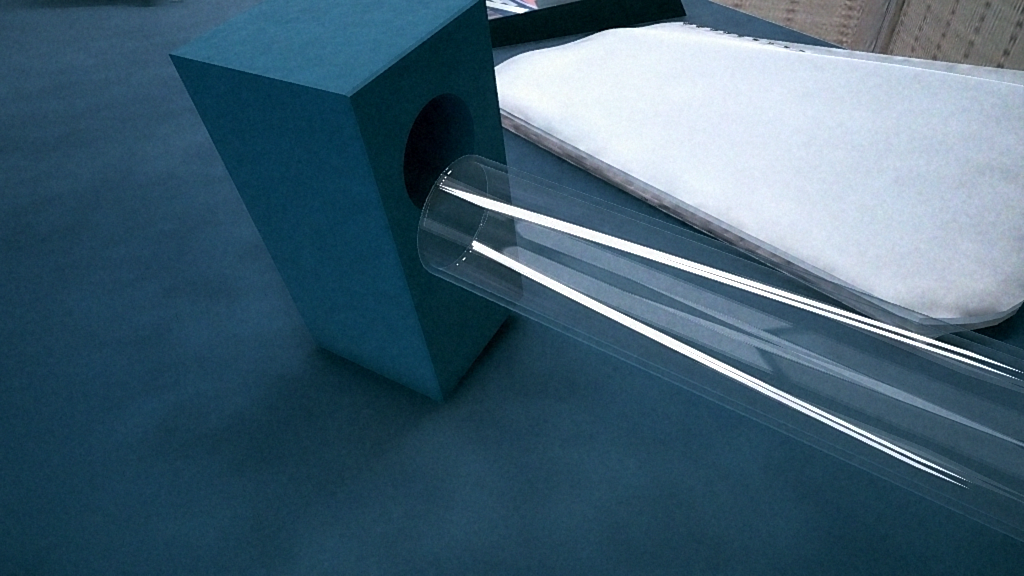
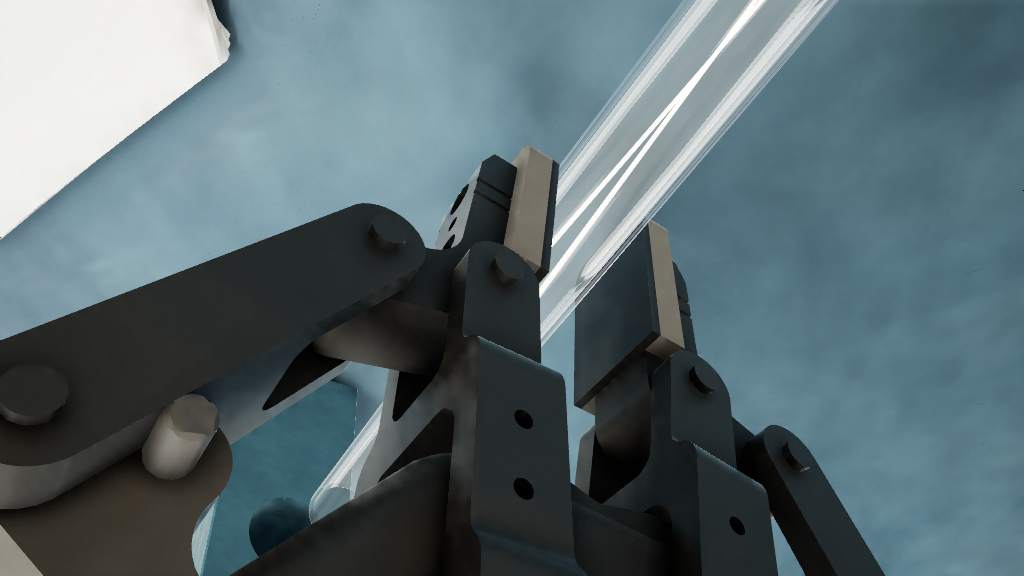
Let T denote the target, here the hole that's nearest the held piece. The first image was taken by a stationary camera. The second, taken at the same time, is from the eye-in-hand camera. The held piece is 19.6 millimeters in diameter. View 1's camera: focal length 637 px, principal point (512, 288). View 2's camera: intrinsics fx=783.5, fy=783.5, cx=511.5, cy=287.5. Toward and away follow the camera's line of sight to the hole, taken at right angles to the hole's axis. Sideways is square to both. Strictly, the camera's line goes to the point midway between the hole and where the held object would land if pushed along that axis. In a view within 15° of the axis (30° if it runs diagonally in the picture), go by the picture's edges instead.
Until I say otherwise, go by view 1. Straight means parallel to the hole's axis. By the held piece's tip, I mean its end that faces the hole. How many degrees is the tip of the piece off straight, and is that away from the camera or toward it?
2°, toward the camera
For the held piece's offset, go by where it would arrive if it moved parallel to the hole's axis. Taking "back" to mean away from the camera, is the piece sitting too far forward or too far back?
too far forward
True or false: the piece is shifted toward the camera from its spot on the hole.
True
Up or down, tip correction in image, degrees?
Down 4°
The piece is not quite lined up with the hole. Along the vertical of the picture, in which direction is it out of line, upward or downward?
Downward
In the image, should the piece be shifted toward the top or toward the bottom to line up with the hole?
Toward the top
